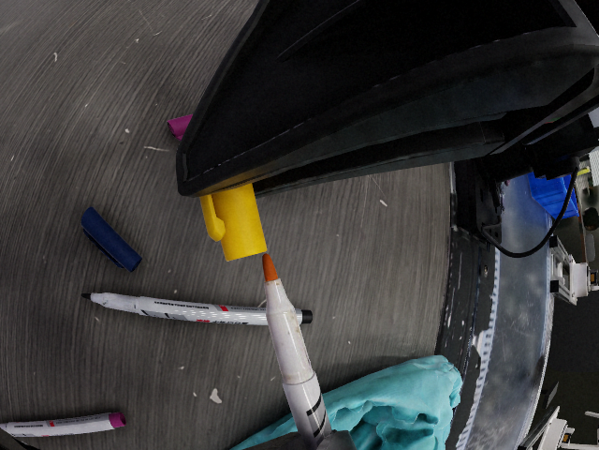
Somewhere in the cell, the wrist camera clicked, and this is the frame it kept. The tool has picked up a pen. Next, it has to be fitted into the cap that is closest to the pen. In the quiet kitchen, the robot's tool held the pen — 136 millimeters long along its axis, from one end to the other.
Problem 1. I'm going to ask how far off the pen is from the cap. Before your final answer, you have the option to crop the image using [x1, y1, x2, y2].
[190, 220, 330, 360]
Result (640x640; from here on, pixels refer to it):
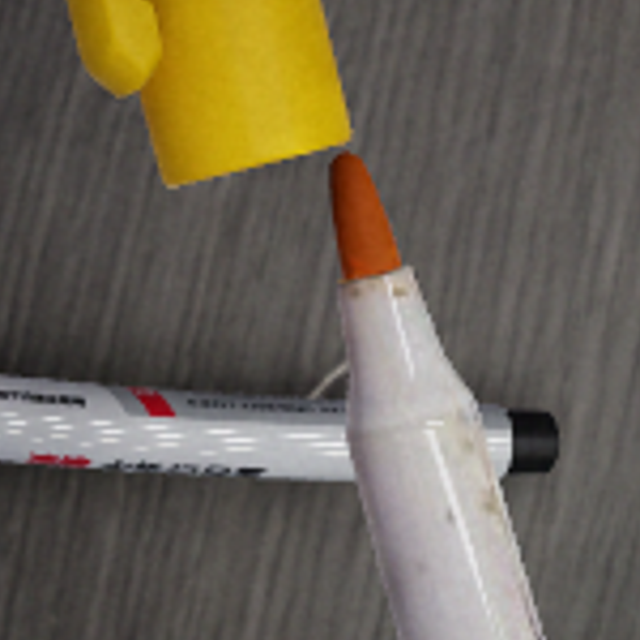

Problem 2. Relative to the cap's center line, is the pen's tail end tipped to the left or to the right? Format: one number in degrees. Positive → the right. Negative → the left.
-1

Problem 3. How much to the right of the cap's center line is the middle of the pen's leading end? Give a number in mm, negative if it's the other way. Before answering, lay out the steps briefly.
Leading end at (343, 152), cap at (259, 164)
Gap along the axis ≈ 0.6 mm
Pushed straight in, it lands at (340, 142)
Its miss has a component of 84.4 px to the right
Scale that way ≈ 17.51 px/mm
Offset = 84.4 / 17.51 = 4.8 mm
Answer: 4.8

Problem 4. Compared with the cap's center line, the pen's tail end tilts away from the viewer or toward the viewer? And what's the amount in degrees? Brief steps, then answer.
Leading end at (343, 152)
20 mm back along its center line: (426, 478)
If it were straight, that would be at (431, 471)
The difference has a component of 5.5 px toward the viewer
At about 4.78 px/mm, that's 5.5 / 4.78 = 1.2 mm
Its tail end leans asin(1.2 / 20) = 3° that way, so its leading end points away from the viewer
Answer: 3° toward
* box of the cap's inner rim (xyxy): [178, 143, 338, 184]
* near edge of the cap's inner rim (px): (256, 165)
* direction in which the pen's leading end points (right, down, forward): [-0.24, -0.96, 0.12]
